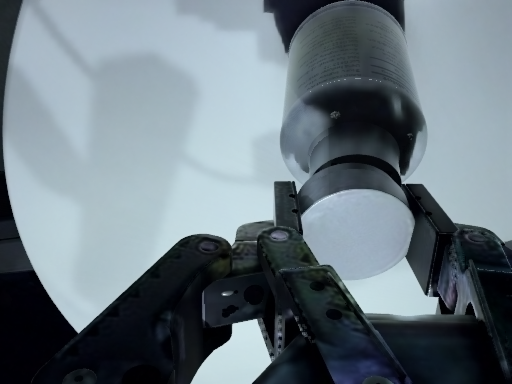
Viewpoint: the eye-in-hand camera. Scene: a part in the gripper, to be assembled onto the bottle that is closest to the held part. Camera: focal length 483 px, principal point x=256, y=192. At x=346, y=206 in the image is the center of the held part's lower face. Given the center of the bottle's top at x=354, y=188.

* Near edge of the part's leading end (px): x=343, y=163
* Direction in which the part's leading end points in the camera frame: [0.01, -0.59, 0.81]
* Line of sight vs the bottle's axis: 45°
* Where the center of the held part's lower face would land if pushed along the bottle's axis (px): x=346, y=194
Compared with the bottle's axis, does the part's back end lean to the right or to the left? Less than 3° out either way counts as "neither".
Right
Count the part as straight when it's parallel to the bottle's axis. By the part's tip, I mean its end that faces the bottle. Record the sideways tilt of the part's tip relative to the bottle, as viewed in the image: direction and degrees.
Left, 6°
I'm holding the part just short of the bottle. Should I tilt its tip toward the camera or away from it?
Toward the camera.
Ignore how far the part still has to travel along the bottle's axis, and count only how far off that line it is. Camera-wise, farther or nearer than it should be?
Farther
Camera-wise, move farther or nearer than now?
Nearer
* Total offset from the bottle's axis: 4.0 mm
